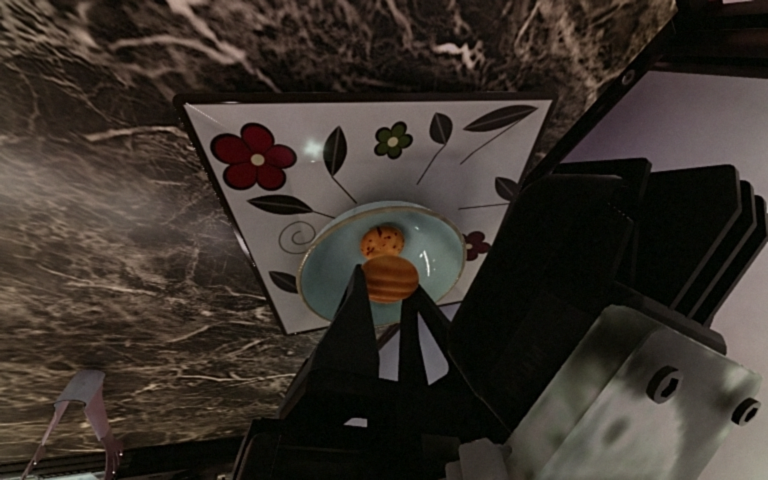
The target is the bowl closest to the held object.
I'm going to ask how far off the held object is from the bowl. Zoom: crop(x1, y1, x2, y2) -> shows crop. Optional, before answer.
crop(150, 10, 550, 410)
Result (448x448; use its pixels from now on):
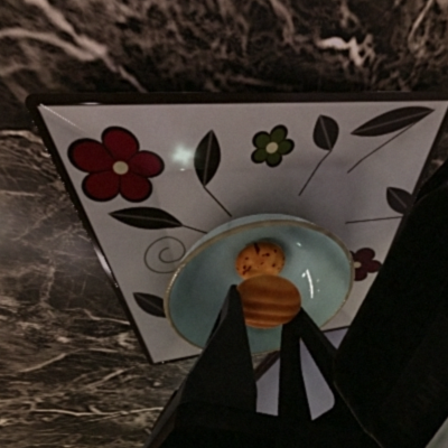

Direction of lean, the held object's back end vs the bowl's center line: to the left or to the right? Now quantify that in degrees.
Left, 11°

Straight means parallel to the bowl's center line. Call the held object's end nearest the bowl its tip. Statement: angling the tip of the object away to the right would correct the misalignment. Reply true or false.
false

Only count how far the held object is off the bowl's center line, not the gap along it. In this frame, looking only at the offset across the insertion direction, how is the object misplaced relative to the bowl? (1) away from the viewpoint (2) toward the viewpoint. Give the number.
2

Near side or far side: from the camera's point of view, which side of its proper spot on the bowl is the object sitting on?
Near side

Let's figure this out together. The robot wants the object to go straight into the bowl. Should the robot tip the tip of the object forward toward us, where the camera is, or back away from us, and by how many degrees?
Forward toward us, 3 degrees.

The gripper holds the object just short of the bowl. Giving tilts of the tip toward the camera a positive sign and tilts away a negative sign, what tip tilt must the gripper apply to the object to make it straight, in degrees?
+3°

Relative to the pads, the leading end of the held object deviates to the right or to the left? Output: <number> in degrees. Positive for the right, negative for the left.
0
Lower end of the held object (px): [265, 298]
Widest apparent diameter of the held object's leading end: 69 px
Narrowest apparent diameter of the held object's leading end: 47 px
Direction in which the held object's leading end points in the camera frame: [-0.03, -0.62, 0.78]
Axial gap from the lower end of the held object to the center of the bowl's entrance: 12.0 mm
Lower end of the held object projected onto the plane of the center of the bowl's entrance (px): [261, 284]
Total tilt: 12°
